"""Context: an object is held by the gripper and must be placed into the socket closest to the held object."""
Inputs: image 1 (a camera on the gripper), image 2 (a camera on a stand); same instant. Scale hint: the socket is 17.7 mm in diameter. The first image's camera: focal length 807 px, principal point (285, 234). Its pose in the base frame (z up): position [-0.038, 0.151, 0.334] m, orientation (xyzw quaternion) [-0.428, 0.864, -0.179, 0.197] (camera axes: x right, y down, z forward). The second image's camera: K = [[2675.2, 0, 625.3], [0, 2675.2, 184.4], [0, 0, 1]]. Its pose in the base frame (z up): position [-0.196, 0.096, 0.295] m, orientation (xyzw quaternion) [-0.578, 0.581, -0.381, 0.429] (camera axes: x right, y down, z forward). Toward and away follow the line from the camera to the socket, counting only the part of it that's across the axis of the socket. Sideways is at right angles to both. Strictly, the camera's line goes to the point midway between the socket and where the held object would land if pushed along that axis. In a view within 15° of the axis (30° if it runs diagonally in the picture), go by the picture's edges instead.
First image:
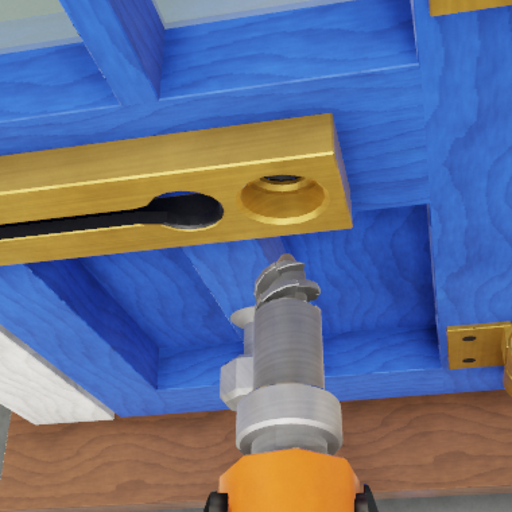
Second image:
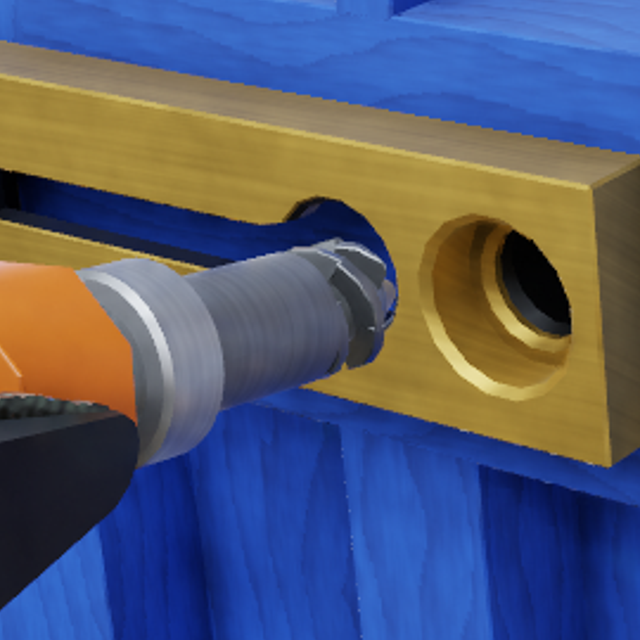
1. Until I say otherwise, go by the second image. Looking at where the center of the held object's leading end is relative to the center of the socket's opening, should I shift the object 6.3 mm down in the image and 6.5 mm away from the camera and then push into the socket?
No. Swing the object's back end 8° down in the image and 7° away from the camera, pivoting on its leading end. Then make that move, and guide it straight in.
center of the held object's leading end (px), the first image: (286, 256)
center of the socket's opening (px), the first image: (282, 199)
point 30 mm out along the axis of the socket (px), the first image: (284, 333)
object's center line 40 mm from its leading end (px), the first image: (289, 457)
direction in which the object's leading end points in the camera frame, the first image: [-0.01, -0.77, 0.64]
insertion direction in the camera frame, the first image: [-0.02, -0.87, 0.49]
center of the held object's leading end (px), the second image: (388, 291)
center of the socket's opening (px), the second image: (496, 306)
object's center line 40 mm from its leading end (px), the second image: (76, 378)
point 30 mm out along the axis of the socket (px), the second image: (294, 419)
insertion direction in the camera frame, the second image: [0.58, -0.31, 0.75]
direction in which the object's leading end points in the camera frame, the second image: [0.56, -0.14, 0.82]
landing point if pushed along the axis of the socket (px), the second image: (508, 228)
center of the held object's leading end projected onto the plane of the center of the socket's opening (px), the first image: (285, 175)
